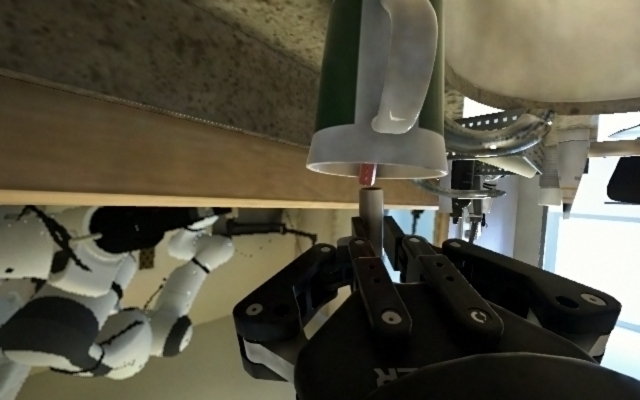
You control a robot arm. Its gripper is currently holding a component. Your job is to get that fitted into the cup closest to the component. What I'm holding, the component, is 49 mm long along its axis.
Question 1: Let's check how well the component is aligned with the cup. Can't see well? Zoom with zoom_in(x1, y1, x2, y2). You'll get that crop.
zoom_in(300, 90, 540, 330)
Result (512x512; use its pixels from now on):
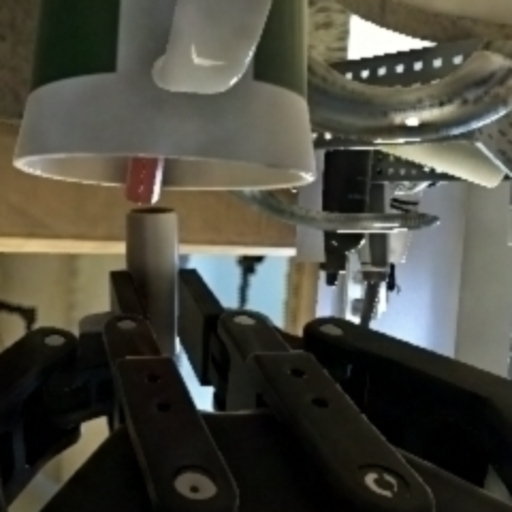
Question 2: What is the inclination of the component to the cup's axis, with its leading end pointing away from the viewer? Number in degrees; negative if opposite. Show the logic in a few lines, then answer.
If it were straight, the component would be seen about 88° from end-on
It's seen about 97° from end-on
Its rear end leans 97 - 88 = 9° away from the viewer, so its leading end points toward the viewer
Final answer: -9
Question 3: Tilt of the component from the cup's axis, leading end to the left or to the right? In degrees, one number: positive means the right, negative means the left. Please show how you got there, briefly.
Leading end at (151, 210)
30 mm back along its center line: (152, 299)
If it were straight, that would be at (145, 302)
The difference has a component of 7.2 px to the right
At about 3.1 px/mm, that's 7.2 / 3.1 = 2.3 mm
Its rear end leans asin(2.3 / 30) = 4° that way, so its leading end points to the left
Final answer: -4
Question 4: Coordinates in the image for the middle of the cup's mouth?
(154, 175)
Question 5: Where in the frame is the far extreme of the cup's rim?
(153, 186)
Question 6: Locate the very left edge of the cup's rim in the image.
(24, 169)
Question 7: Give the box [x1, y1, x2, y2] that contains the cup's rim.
[21, 155, 304, 188]
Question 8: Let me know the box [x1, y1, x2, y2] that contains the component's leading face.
[125, 207, 178, 213]
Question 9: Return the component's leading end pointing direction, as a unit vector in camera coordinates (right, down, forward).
[-0.05, -0.98, -0.17]
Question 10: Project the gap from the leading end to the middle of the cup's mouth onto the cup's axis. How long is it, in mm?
11.4 mm
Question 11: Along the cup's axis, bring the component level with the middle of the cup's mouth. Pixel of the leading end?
(154, 175)
